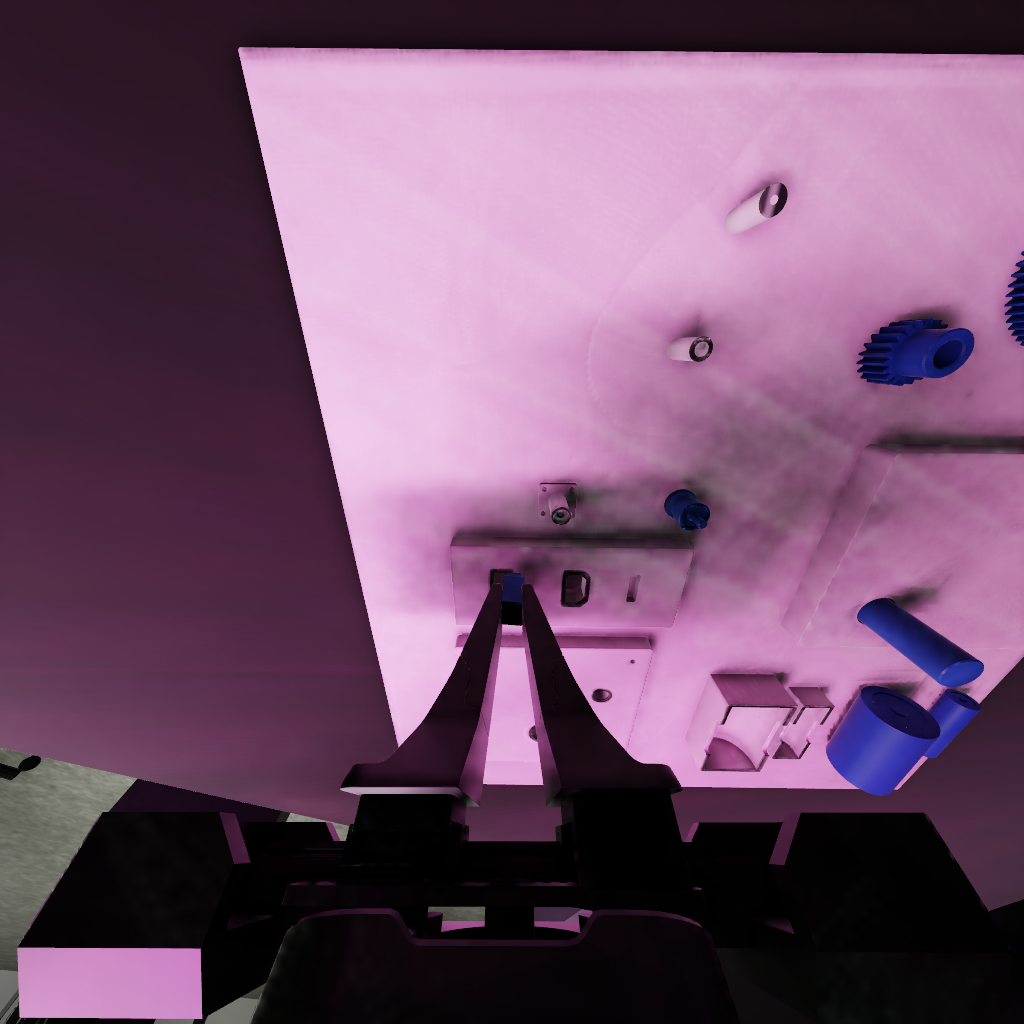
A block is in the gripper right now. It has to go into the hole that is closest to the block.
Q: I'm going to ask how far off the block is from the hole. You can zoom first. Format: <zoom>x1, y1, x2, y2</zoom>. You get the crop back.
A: <zoom>430, 520, 570, 660</zoom>
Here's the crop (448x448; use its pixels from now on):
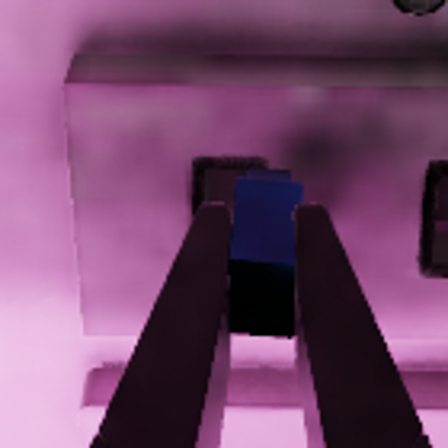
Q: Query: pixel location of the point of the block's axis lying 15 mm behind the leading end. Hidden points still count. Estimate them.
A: (263, 265)
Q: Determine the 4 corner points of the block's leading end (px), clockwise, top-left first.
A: (248, 166), (291, 170), (281, 289), (238, 285)
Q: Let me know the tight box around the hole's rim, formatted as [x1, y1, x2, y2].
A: [204, 167, 253, 267]
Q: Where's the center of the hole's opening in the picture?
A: (229, 218)
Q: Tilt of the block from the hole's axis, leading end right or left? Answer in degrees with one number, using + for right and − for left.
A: 1.2
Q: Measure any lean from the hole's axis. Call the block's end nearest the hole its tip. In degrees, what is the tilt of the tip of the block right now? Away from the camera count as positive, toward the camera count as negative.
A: +20.1°
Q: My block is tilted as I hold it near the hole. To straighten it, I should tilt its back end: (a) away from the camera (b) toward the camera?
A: a
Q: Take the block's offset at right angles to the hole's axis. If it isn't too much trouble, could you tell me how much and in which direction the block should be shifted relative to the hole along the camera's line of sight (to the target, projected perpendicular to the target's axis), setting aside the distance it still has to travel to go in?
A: 3.9 mm away from the camera
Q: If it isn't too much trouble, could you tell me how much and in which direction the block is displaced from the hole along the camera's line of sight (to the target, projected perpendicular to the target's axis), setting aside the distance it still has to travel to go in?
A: 3.9 mm toward the camera
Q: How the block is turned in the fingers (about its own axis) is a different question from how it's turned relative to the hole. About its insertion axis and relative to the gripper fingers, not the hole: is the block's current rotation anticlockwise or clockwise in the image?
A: clockwise
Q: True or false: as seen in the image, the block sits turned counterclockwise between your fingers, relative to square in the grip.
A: False
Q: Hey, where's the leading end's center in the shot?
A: (264, 228)
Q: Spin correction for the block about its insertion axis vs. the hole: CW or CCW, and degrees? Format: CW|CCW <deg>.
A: CCW 3.8
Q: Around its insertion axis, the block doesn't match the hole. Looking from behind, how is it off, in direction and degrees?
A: Clockwise by 3.8°
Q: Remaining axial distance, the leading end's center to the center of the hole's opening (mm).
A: 6.8 mm
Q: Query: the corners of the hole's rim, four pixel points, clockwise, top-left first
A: (204, 167), (253, 168), (253, 267), (206, 267)
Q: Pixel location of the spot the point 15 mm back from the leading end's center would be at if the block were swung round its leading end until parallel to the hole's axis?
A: (264, 299)
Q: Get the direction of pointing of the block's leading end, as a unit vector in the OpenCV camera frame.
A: [0.02, -0.10, 0.99]
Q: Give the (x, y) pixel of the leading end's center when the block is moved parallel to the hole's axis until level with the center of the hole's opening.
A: (265, 199)
